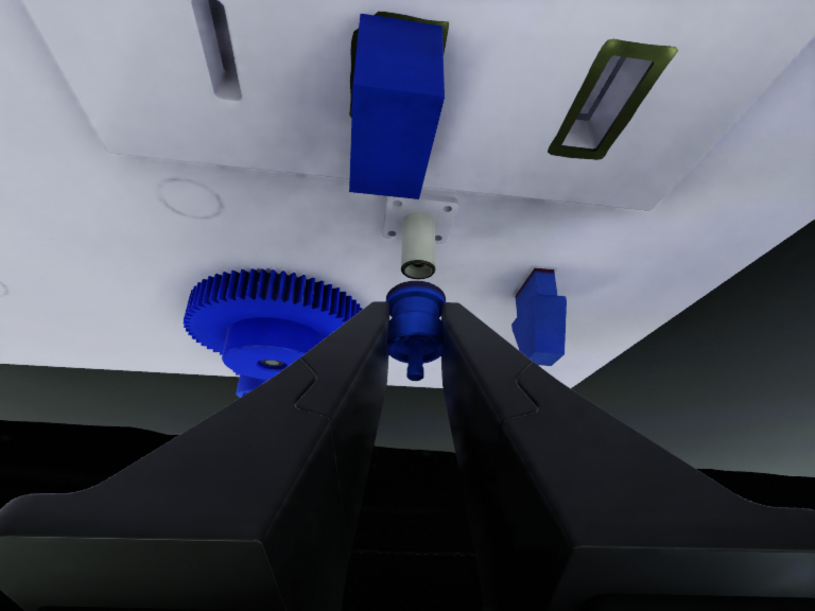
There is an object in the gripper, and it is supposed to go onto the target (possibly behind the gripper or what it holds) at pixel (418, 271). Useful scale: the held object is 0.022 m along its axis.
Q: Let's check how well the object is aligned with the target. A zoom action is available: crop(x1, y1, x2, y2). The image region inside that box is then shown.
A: crop(300, 180, 520, 400)
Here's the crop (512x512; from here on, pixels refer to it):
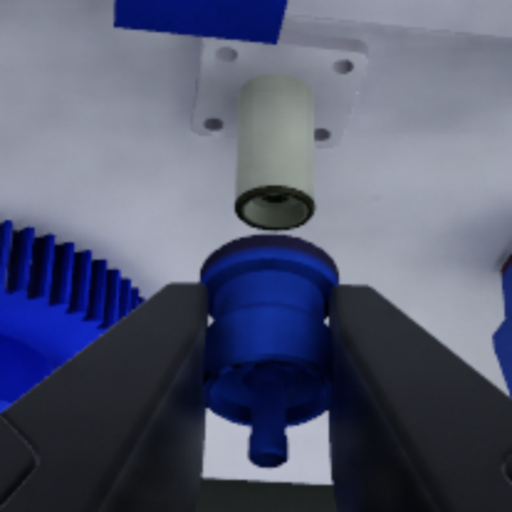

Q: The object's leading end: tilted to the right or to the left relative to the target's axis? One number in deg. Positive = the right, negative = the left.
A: 0

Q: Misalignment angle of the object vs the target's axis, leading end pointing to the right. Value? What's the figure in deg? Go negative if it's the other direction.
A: 0

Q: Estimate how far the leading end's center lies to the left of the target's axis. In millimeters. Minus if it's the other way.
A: 0.6

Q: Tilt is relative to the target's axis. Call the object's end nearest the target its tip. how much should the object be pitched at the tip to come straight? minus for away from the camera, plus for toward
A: +10°

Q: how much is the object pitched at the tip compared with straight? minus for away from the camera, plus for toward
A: -10°

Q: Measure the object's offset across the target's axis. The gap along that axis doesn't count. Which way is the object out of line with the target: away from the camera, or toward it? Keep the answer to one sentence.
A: It is out of line away from the camera.

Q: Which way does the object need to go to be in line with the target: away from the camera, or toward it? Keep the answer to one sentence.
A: It needs to go toward the camera.

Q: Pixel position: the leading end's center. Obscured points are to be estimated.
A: (269, 274)

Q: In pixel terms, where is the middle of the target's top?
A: (274, 212)

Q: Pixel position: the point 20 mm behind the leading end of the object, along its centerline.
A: (267, 439)

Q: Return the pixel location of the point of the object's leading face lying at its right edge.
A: (338, 274)

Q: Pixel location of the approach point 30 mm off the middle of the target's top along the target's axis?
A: (273, 489)

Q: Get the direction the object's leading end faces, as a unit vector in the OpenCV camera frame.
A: [0.02, -0.79, 0.61]

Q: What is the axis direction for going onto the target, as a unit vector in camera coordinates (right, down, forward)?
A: [0.01, -0.89, 0.46]

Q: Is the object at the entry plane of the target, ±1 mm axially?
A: no

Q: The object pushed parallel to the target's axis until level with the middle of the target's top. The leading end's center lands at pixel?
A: (269, 230)

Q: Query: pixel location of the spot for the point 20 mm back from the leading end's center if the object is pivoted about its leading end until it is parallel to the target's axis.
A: (268, 454)
